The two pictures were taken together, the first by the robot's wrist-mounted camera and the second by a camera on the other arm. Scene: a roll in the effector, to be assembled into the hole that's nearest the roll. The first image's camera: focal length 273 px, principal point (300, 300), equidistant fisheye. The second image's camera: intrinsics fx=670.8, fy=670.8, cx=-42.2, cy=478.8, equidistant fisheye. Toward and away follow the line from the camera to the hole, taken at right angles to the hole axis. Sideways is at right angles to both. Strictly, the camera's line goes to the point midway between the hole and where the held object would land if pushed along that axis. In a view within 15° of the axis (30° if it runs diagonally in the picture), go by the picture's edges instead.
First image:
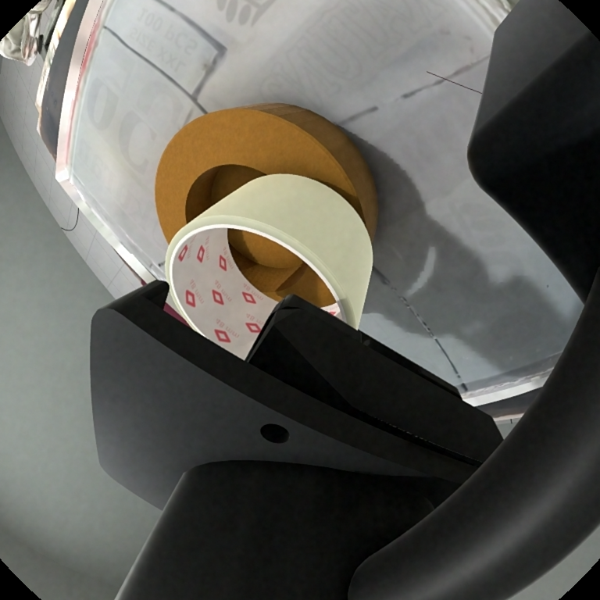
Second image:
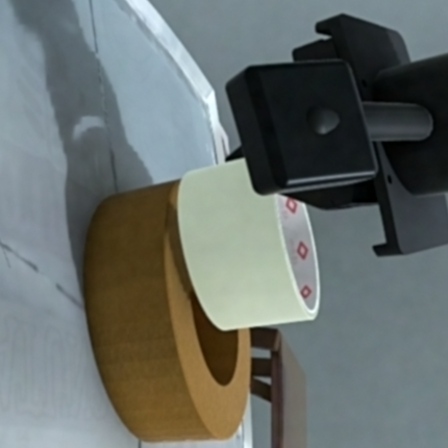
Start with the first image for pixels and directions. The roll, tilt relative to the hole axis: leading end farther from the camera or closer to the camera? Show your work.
Leading end at (290, 253)
30 mm back along its center line: (266, 287)
If it were straight, that would be at (264, 288)
The difference has a component of 2.0 px closer to the camera
At about 1.49 px/mm, that's 2.0 / 1.49 = 1.3 mm
Its back end leans asin(1.3 / 30) = 2° that way, so its leading end points farther from the camera
Final answer: Farther
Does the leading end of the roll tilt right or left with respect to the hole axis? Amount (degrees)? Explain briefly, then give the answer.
Leading end at (290, 253)
30 mm back along its center line: (266, 287)
If it were straight, that would be at (264, 288)
The difference has a component of 0.9 px right
At about 2.24 px/mm, that's 0.9 / 2.24 = 0.4 mm
Its back end leans asin(0.4 / 30) = 1° that way, so its leading end points left
Final answer: Left, 1°
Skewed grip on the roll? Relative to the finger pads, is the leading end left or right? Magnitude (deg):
0°
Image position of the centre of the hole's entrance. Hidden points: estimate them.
(241, 235)
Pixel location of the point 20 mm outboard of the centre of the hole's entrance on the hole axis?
(222, 253)
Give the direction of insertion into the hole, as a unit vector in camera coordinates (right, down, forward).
[0.36, -0.65, 0.67]
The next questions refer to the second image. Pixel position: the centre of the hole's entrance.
(216, 307)
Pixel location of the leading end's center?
(211, 250)
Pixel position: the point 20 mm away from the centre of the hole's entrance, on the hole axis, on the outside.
(250, 303)
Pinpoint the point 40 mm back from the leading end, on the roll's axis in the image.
(283, 236)
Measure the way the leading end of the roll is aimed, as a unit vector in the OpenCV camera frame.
[-0.74, 0.02, 0.67]
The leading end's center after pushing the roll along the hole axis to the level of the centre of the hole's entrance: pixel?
(197, 252)
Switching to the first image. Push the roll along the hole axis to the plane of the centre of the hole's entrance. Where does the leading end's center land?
(296, 245)
